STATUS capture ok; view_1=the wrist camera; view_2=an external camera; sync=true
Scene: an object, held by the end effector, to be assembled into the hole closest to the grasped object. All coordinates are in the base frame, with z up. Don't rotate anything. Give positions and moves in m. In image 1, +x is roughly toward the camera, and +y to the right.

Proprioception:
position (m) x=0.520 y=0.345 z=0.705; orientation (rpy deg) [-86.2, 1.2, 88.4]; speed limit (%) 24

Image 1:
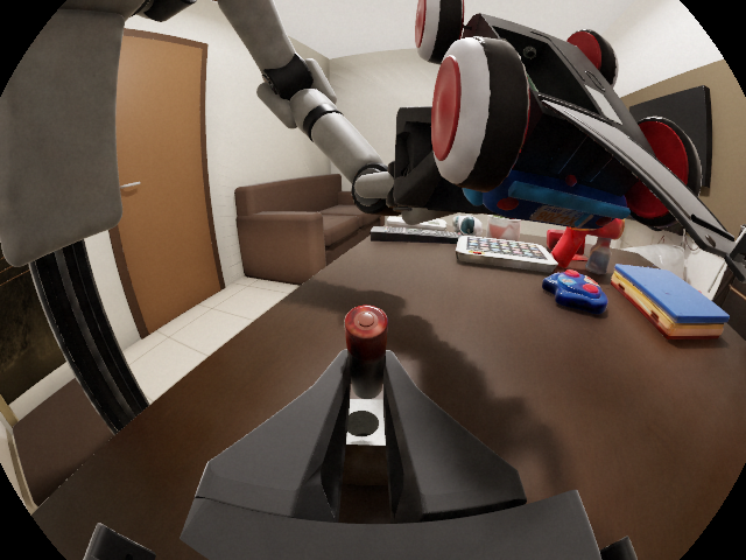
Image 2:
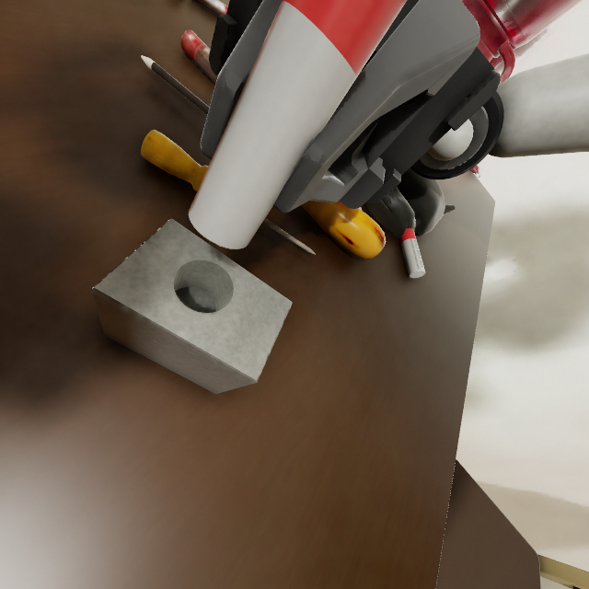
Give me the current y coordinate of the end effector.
0.345 m

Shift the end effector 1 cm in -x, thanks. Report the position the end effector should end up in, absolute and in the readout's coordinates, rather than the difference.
x=0.510 y=0.345 z=0.705
